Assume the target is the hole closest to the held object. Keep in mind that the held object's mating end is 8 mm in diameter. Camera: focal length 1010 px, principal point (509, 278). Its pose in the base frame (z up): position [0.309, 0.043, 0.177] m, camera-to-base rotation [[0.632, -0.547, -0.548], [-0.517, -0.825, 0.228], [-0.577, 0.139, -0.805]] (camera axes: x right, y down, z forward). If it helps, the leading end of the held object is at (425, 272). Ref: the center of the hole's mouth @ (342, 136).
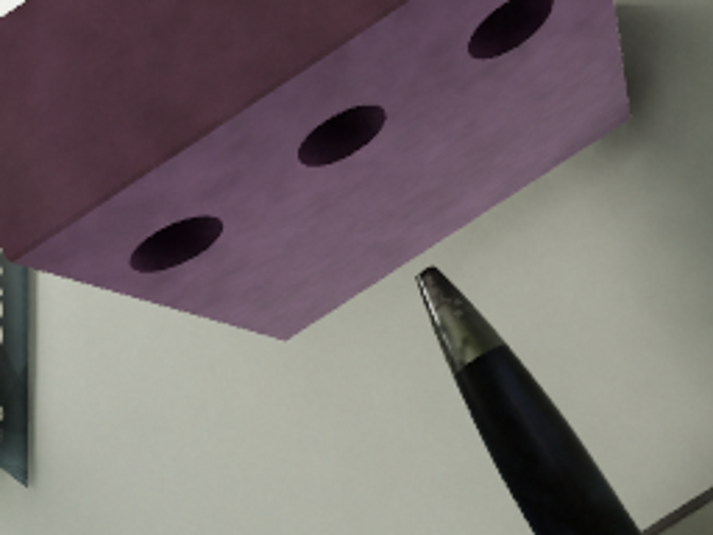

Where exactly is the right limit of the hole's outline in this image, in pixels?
(385, 111)
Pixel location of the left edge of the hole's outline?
(299, 161)
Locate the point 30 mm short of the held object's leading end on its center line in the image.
(544, 464)
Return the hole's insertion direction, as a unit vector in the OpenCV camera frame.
[-0.52, -0.83, 0.23]
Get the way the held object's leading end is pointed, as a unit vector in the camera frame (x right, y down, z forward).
[-0.52, -0.82, 0.25]
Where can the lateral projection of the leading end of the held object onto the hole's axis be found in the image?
(419, 264)
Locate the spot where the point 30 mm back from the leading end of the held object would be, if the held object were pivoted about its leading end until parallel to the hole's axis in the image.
(542, 465)
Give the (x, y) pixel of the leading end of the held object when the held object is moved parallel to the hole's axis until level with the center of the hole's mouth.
(350, 148)
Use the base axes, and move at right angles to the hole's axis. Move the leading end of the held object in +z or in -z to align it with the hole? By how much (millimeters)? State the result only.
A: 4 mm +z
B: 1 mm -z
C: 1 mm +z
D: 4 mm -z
A
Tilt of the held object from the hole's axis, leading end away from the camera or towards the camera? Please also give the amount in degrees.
Away, 1.2°
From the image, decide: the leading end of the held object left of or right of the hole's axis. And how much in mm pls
0 mm
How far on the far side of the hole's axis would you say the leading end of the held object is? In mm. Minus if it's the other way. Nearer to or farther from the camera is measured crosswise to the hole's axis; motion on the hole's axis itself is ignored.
+5
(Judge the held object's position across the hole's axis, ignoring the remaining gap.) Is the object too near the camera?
No
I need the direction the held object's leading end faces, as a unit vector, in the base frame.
[-0.02, 1.00, -0.01]
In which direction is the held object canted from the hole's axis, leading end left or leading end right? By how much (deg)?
Left, 0.5°
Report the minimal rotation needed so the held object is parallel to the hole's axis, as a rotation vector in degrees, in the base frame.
[1, 0, -1]
